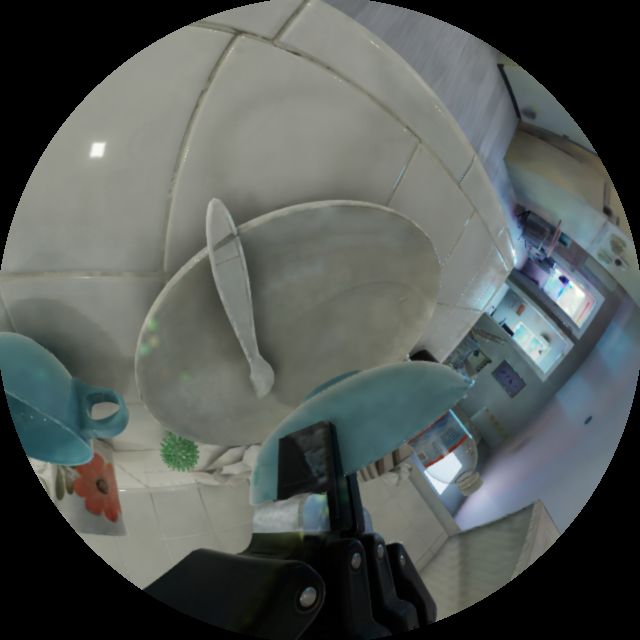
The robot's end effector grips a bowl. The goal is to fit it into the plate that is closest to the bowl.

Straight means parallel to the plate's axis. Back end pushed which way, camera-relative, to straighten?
Toward the camera.

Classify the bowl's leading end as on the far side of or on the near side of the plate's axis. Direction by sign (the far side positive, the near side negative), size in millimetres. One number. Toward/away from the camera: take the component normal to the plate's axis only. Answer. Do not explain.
+3.2

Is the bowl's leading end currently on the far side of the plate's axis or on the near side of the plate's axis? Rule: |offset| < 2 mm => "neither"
Far side

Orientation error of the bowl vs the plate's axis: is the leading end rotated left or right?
Right

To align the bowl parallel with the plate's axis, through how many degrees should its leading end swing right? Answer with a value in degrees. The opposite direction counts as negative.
-2
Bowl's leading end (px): x=334, y=391
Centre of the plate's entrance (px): x=318, y=375
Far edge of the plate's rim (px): x=341, y=410
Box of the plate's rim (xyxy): [143, 209, 438, 442]
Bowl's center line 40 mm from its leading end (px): x=364, y=444
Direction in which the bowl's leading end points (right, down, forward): [-0.44, -0.71, 0.55]
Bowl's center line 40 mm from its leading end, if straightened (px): x=366, y=443
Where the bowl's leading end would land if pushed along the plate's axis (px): x=323, y=374
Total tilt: 5°
